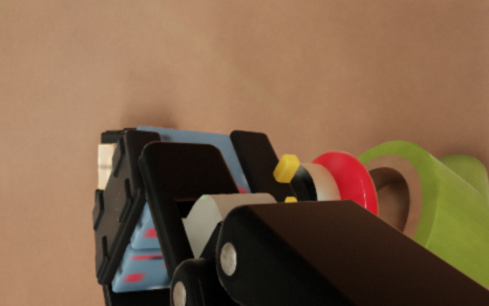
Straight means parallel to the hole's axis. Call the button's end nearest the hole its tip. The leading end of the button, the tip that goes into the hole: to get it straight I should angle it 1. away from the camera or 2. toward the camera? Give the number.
2
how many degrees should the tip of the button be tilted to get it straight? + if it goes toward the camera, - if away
+11.4°
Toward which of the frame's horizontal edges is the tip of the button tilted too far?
Toward the top edge
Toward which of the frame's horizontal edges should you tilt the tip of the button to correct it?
Toward the bottom edge
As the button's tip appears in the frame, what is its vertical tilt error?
Tip tilted up
